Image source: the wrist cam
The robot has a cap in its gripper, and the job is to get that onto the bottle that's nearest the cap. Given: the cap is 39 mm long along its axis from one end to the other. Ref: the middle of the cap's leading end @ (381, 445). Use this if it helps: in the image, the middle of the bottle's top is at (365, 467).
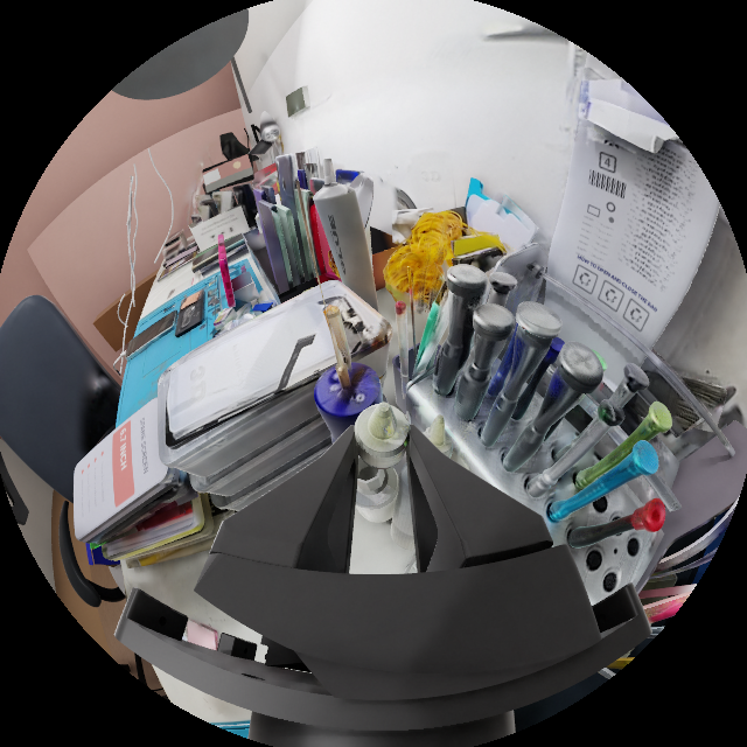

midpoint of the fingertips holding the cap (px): (382, 436)
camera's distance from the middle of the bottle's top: 14.8 cm
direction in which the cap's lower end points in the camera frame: [0.02, 0.58, 0.81]
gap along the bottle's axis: 25.3 mm
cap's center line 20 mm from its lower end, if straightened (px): (376, 425)
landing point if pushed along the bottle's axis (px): (385, 464)
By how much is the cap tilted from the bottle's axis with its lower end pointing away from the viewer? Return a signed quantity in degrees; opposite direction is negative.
5
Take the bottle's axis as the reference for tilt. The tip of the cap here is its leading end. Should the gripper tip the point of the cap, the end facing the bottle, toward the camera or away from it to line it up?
Toward the camera
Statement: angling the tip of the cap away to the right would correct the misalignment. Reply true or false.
true
